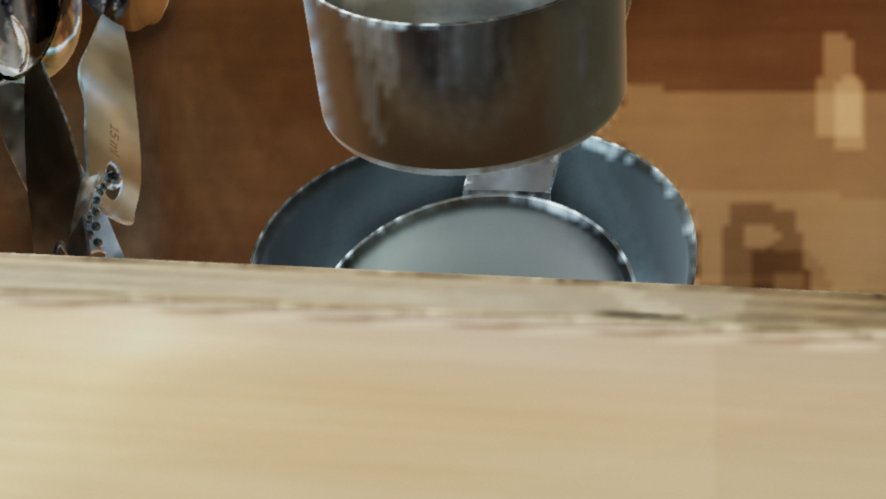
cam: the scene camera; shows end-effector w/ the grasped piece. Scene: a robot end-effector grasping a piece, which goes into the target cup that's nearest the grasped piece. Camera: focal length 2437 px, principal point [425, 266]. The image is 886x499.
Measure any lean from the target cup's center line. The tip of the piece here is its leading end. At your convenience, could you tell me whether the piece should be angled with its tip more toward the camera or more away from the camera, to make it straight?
Away

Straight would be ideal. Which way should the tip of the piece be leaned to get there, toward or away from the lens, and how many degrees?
Away from the lens, 5.1°

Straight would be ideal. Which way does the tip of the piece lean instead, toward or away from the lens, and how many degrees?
Toward the lens, 5.1°

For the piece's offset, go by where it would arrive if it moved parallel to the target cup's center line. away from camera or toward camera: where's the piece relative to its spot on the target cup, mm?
toward camera, 6 mm

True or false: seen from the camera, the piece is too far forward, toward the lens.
True

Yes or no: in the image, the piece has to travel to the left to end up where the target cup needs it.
Yes

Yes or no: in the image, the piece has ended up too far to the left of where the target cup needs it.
No
